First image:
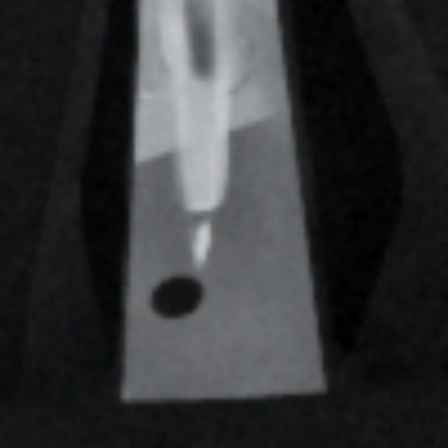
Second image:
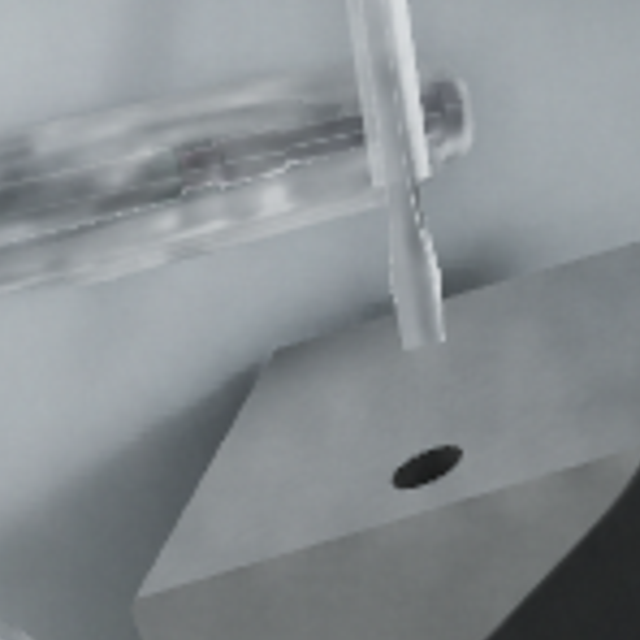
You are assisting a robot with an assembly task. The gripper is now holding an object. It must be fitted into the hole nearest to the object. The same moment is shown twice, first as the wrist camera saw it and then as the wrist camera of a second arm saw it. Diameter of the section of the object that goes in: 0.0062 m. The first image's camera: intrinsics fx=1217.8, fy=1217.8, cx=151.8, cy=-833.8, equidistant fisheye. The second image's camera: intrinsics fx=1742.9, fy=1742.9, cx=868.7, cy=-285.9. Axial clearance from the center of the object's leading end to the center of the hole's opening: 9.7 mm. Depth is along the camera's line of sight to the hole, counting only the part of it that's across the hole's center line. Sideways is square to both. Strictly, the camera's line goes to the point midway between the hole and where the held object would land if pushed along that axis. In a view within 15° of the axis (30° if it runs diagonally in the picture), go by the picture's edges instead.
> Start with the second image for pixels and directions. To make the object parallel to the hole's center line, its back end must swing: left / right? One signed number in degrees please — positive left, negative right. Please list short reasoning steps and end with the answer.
Leading end at (424, 345)
30 mm back along its center line: (384, 57)
If it were straight, that would be at (337, 76)
The difference has a component of 52.5 px right
At about 10.08 px/mm, that's 52.5 / 10.08 = 5.2 mm
Its back end leans asin(5.2 / 30) = 10° that way, so its leading end points left
So: 10
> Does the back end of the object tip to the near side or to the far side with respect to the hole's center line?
Far side
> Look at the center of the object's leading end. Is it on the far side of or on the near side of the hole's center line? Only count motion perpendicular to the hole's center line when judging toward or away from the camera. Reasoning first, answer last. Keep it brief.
The second image: leading end at (424, 345), hole at (427, 467)
The first image: leading end at (198, 258), hole at (176, 296)
Let g be the gap along the axis, d the offset away from the second image's camera, and s the offset to the right in the second image
s ≈ 3.4 mm
In the second image it looks 11.2 mm out along the axis: 0.91 g + 0.41 d = 11.2
In the first image it looks 5.3 mm across the axis (right is positive): 1.0 d - 0.07 s = 5.3
Solving: g = 9.8 mm, d = 5.5 mm
So: Far side
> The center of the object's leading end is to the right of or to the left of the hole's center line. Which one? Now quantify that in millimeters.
Right, 3.4 mm
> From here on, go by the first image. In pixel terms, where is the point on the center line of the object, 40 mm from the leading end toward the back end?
(199, 77)
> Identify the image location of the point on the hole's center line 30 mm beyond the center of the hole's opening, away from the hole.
(85, 186)
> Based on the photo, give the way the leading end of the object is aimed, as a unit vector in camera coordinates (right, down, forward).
[0.02, 0.99, 0.14]
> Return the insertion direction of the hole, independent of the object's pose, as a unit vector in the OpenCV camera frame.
[0.36, 0.93, 0.10]
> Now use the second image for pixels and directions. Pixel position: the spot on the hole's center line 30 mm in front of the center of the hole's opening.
(337, 192)
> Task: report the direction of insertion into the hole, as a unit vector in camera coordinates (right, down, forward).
[0.27, 0.96, 0.12]
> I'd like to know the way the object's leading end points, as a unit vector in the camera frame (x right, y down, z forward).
[0.20, 0.95, -0.22]
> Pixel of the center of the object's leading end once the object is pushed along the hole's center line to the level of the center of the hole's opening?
(451, 430)
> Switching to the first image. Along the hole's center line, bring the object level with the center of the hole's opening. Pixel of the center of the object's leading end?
(224, 291)
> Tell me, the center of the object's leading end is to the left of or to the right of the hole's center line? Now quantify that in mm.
Right, 5.4 mm
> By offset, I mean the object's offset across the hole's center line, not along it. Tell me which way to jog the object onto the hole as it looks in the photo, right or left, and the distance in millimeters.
Left, 5.4 millimeters
